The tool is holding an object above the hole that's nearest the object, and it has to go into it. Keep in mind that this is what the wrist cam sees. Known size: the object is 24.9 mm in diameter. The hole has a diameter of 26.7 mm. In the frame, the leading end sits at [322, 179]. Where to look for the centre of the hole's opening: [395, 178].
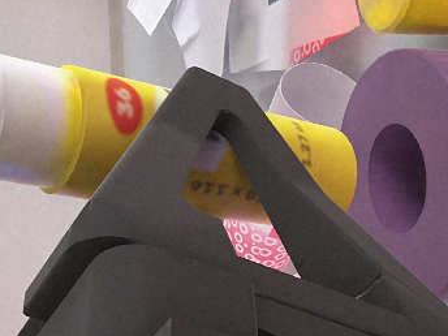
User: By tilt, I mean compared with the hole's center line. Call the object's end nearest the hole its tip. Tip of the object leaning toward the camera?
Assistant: No
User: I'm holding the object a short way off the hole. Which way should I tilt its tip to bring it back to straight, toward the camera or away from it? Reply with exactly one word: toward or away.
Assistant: toward
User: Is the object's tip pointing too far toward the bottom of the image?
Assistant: Yes
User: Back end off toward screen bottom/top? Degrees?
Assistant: Toward screen top, 10°
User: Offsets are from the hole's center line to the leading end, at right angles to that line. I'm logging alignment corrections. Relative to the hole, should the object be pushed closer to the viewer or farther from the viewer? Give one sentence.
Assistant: It should be pushed closer to the viewer.
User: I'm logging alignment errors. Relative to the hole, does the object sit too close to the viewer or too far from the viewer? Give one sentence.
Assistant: It sits too far from the viewer.
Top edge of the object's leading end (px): [326, 127]
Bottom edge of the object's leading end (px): [317, 232]
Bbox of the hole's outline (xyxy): [368, 123, 426, 234]
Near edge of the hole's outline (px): [426, 177]
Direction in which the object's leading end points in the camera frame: [0.81, 0.14, 0.56]
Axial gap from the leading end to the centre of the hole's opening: 18 mm
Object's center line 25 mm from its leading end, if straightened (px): [222, 183]
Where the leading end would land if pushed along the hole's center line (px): [390, 177]
